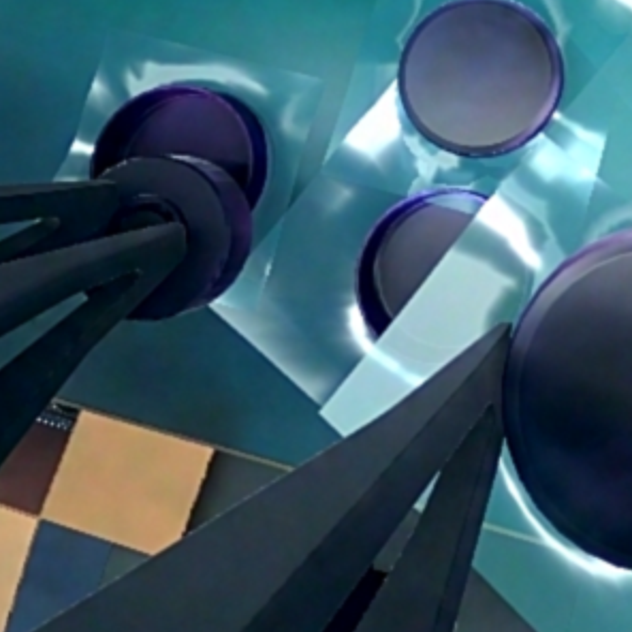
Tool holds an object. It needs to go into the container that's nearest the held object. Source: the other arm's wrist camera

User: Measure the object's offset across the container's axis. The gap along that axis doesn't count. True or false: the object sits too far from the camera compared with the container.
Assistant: False
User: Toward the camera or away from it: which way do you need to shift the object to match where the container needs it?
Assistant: Away
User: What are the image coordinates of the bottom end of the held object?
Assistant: [180, 233]
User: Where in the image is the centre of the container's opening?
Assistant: [170, 165]
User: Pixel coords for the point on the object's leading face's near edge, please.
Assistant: [256, 232]
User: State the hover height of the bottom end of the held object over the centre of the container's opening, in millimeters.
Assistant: 6.7
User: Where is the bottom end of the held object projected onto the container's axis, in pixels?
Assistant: [152, 164]
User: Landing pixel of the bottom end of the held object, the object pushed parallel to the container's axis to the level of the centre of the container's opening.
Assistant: [197, 232]
